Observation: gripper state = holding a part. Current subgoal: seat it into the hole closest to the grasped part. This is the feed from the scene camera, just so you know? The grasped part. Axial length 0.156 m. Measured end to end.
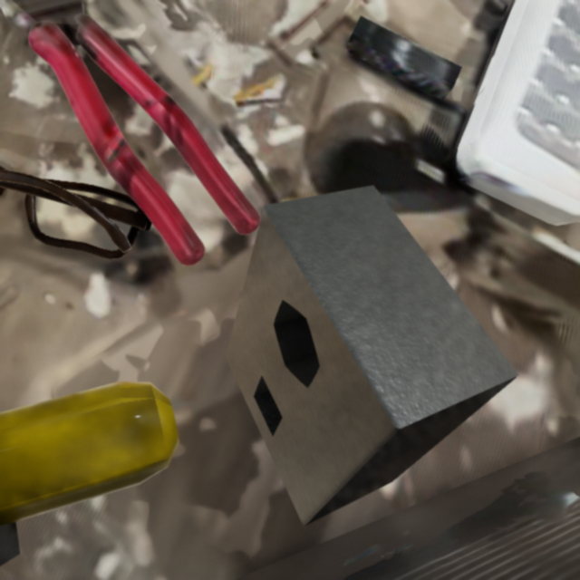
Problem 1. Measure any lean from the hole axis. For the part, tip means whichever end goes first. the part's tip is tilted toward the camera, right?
yes
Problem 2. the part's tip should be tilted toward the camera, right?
no
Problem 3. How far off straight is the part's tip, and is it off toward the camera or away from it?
7.1°, toward the camera
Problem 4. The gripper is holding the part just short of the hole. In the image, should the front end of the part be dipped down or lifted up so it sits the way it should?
up
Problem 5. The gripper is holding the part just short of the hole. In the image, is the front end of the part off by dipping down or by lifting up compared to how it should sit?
down
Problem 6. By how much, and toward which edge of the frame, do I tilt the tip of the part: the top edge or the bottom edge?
4.6° toward the top edge
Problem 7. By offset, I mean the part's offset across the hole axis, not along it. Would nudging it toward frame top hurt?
No
